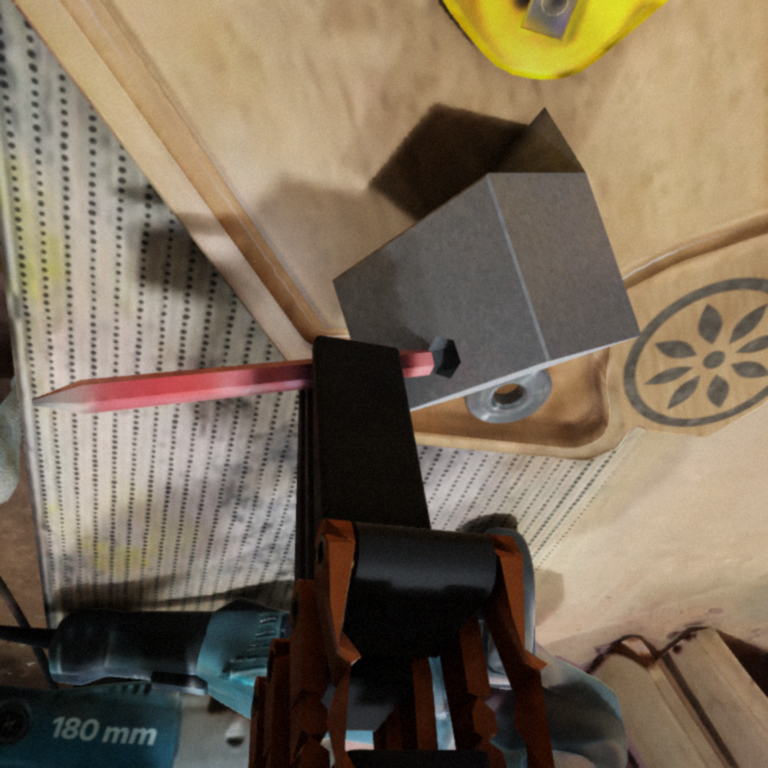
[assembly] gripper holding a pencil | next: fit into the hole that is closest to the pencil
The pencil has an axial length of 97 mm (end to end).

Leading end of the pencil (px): (426, 361)
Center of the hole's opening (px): (443, 357)
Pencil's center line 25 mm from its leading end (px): (344, 369)
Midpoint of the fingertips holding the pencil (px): (348, 378)
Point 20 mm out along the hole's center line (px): (387, 370)
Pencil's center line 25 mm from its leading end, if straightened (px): (355, 378)
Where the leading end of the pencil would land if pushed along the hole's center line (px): (432, 360)
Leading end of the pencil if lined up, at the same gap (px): (437, 358)

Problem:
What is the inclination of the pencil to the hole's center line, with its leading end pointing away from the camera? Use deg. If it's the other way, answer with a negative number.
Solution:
-10

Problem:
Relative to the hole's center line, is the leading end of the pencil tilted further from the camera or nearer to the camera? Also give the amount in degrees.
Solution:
Nearer, 10 degrees

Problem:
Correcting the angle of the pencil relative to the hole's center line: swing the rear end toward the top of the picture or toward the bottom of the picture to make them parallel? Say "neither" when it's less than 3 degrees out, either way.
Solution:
Down

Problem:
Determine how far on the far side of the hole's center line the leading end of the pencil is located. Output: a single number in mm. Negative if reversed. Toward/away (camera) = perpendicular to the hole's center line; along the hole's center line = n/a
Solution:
+4.6

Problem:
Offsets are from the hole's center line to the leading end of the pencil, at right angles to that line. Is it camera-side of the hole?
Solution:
No.

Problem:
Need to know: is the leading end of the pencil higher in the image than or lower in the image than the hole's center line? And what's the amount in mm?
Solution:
Lower, 0.1 mm
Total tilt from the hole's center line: 12 degrees
